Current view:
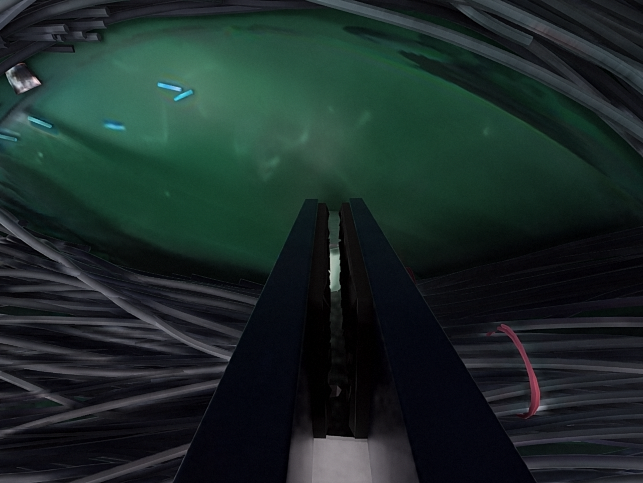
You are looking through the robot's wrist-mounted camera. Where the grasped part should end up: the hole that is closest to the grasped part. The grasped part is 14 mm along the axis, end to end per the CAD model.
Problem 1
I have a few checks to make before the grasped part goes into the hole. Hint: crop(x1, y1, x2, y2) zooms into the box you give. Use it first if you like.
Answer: crop(310, 220, 410, 320)
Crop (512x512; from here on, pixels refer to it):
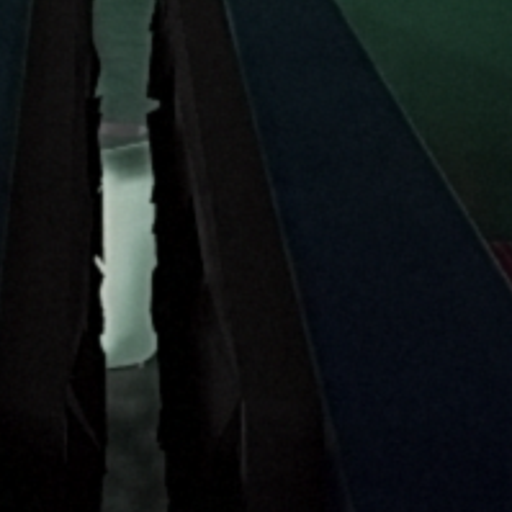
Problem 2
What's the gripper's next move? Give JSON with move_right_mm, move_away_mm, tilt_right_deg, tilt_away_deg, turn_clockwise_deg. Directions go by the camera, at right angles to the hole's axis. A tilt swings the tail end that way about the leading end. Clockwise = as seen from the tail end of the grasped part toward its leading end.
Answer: {"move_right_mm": -0.7, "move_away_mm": 2.0, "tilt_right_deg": 3, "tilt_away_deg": 0, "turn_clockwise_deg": 0}
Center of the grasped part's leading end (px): [122, 372]
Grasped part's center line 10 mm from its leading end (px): [123, 214]
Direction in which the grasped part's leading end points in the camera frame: [0.00, 0.95, 0.32]
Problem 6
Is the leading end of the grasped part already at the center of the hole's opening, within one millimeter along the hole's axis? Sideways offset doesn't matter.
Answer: Yes
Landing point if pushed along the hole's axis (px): [122, 374]
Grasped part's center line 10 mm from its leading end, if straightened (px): [133, 215]
